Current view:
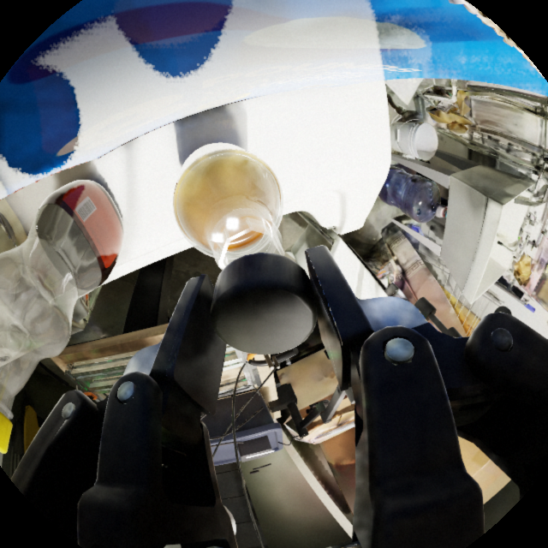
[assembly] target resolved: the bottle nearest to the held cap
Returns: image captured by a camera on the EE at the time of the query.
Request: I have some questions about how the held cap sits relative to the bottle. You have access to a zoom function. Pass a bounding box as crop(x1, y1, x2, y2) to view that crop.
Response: crop(150, 180, 340, 370)
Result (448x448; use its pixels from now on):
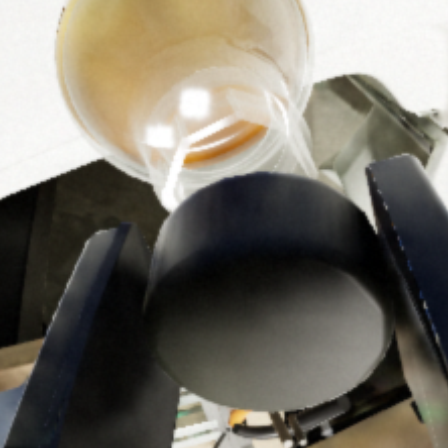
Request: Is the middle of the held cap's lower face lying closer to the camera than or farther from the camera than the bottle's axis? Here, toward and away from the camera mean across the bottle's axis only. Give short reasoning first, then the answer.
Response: Leading end at (267, 269), bottle at (241, 185)
Gap along the axis ≈ 17.1 mm
Pushed straight on, it lands at (238, 201)
Its miss has a component of 13.5 px farther from the camera
Scale that way ≈ 5.37 px/mm
Offset = 13.5 / 5.37 = 2.5 mm
Answer: Farther
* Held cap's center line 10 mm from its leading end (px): (268, 324)
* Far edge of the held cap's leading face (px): (299, 342)
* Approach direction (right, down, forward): [-0.30, -0.55, 0.78]
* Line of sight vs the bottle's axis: 33°
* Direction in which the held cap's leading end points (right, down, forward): [-0.04, -0.58, 0.81]
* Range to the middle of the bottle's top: 8.3 cm
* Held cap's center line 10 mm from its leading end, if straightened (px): (290, 321)
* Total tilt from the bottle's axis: 15°
